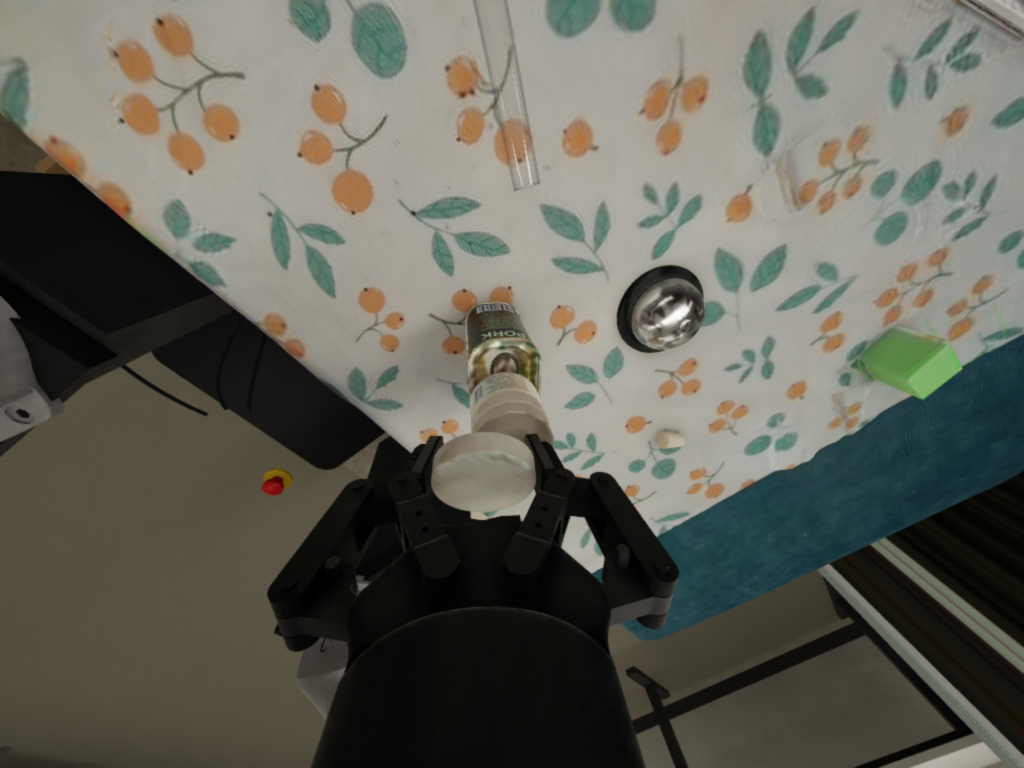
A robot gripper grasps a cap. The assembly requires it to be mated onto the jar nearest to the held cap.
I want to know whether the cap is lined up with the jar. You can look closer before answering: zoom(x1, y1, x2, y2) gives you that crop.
zoom(330, 340, 570, 580)
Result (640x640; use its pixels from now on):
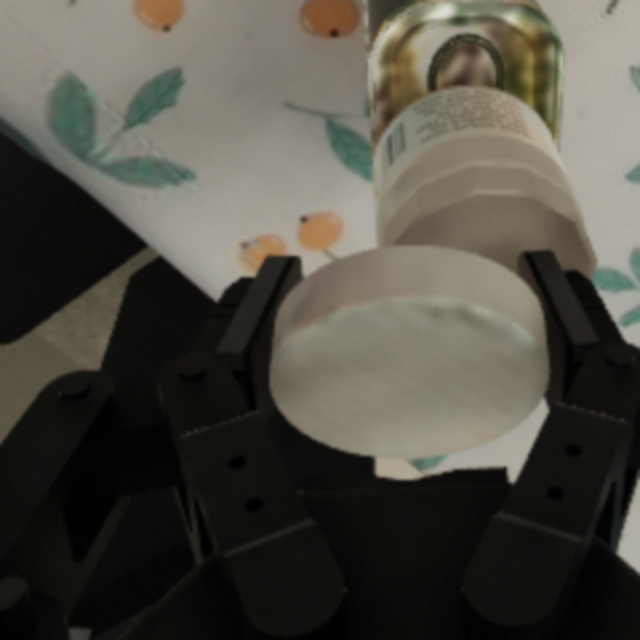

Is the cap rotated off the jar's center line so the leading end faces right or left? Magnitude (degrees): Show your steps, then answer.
Leading end at x=411, y=333
10 mm back along its center line: x=411, y=375
If it were straight, that would be at x=414, y=368
The difference has a component of 4.7 px left
At about 5.13 px/mm, that's 4.7 / 5.13 = 0.9 mm
Its tail end leans asin(0.9 / 10) = 5° that way, so its leading end points right
Answer: right, 5°

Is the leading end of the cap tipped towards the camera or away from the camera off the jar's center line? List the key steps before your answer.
Leading end at x=411, y=333
10 mm back along its center line: x=411, y=375
If it were straight, that would be at x=414, y=368
The difference has a component of 7.5 px away from the camera
At about 3.79 px/mm, that's 7.5 / 3.79 = 2.0 mm
Its tail end leans asin(2.0 / 10) = 12° that way, so its leading end points towards the camera
Answer: towards
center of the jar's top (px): x=490, y=279
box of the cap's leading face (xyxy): [275, 244, 544, 407]
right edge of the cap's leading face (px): x=544, y=320
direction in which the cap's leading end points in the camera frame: [-0.06, -0.65, 0.76]
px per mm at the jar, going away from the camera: 3.5
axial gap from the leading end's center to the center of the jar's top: 14.9 mm
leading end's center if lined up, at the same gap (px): x=500, y=324
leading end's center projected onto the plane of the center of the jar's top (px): x=406, y=287
